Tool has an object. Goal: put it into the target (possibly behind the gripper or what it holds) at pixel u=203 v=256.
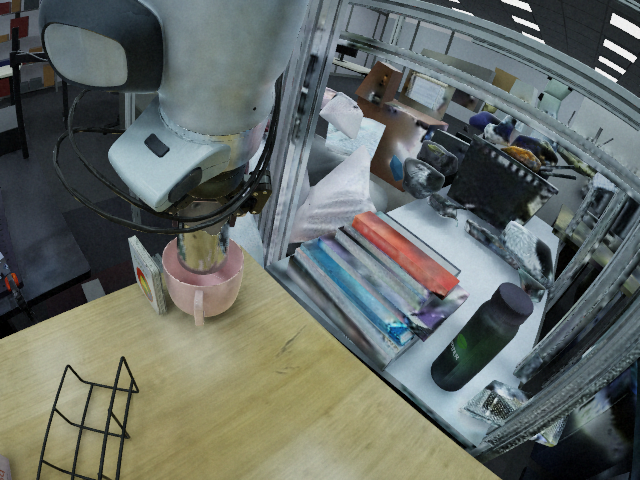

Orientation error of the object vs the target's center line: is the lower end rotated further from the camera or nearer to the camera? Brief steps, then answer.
If it were straight, the object would be seen about 48° from end-on
It's seen about 40° from end-on
Its upper end leans 48 - 40 = 8° nearer to the camera, so its lower end points further from the camera
Final answer: Further
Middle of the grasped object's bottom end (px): (202, 253)
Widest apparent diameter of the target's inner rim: 79 px
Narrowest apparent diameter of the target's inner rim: 54 px
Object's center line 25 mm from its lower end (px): (203, 242)
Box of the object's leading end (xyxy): [176, 234, 228, 275]
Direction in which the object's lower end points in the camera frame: [-0.28, 0.68, 0.68]
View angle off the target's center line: 48°
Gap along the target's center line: 13.1 mm
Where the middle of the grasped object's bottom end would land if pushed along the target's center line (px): (202, 260)
